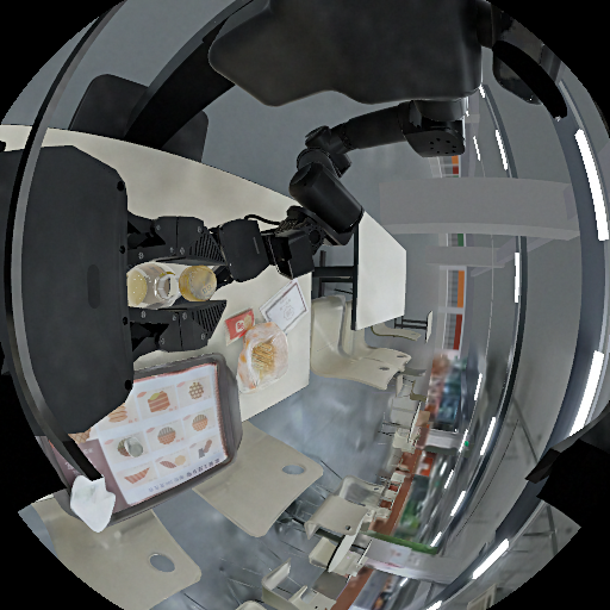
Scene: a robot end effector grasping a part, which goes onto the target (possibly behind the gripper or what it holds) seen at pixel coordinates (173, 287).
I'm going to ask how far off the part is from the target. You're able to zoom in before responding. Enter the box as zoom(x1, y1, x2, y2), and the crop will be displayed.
zoom(130, 240, 250, 360)
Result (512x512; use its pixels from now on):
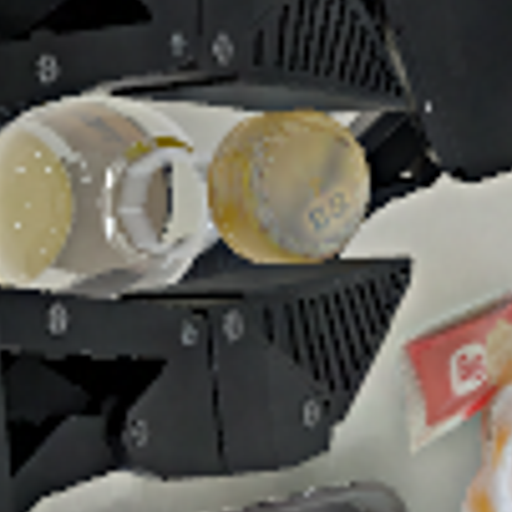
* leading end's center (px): x=268, y=188
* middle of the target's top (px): x=186, y=202
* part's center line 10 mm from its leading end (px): x=294, y=187
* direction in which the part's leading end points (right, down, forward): [-0.85, -0.04, 0.52]
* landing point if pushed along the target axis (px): x=202, y=192
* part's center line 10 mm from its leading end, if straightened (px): x=292, y=187
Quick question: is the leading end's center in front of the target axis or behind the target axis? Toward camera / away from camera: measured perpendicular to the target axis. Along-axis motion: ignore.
behind
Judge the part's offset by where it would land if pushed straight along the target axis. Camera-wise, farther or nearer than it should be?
Farther
